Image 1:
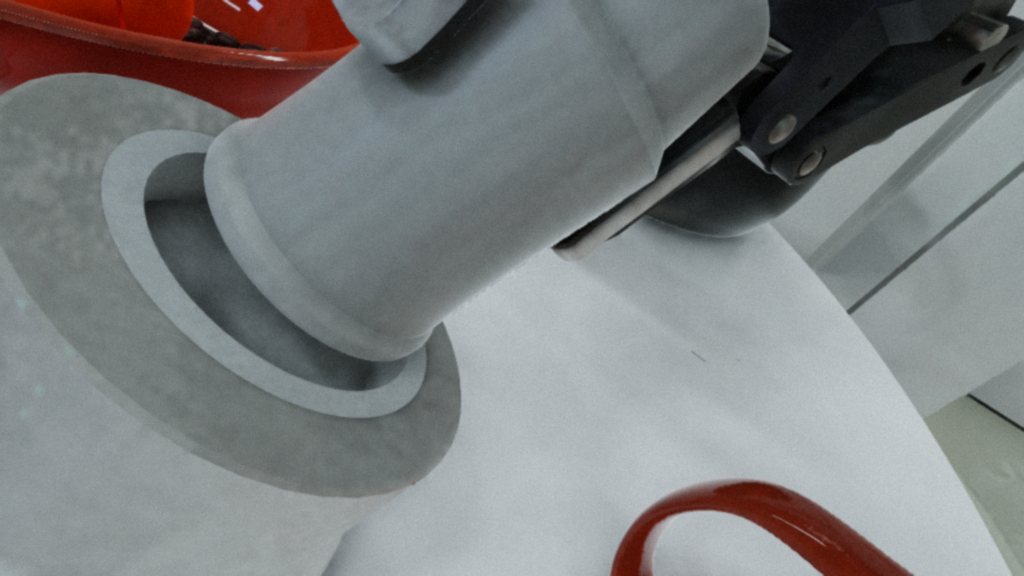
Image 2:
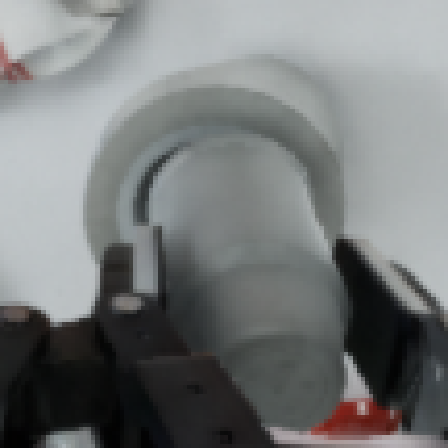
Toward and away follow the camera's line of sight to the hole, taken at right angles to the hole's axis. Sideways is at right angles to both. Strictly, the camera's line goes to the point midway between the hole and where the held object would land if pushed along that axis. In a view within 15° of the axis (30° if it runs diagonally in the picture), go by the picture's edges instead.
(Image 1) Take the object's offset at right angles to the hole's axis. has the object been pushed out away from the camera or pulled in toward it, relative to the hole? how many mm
pushed out away from the camera, 6 mm

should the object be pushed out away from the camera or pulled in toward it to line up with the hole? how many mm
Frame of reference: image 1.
pulled in toward the camera, 6 mm

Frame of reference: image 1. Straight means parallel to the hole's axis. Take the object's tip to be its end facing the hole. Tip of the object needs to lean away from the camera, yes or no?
No

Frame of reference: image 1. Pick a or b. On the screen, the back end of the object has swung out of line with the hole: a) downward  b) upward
a
